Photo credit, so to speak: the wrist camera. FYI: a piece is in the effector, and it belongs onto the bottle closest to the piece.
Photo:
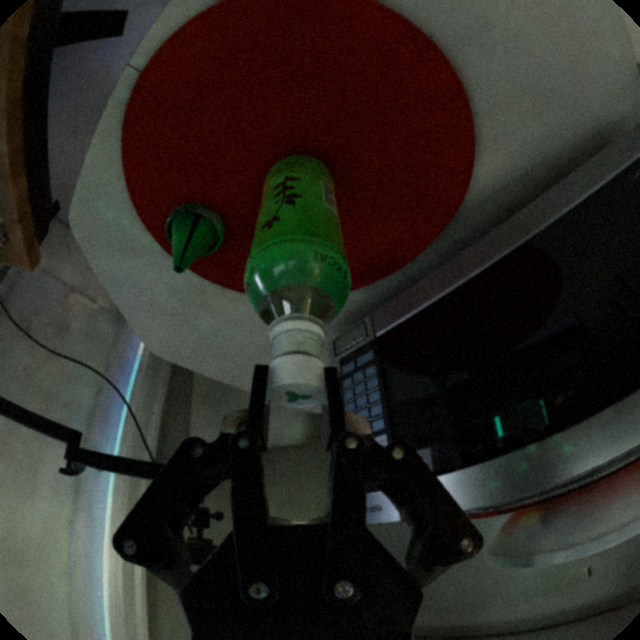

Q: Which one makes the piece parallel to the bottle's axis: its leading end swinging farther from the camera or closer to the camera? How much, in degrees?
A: Closer, 2.1°

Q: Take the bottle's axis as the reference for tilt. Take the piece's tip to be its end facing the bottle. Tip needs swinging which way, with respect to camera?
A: Toward the camera.

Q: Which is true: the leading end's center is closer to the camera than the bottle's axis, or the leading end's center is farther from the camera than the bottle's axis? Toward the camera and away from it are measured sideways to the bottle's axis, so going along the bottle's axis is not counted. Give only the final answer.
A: Farther

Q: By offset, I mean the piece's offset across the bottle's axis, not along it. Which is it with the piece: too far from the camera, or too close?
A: Too far from the camera, 3.2 mm.

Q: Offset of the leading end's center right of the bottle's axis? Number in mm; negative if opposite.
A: -0.2
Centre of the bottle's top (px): [297, 362]
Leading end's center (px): [297, 369]
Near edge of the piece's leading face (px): [297, 353]
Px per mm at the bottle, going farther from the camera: 0.9
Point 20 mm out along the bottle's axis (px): [297, 398]
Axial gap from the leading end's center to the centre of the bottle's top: 2.0 mm
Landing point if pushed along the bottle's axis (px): [297, 365]
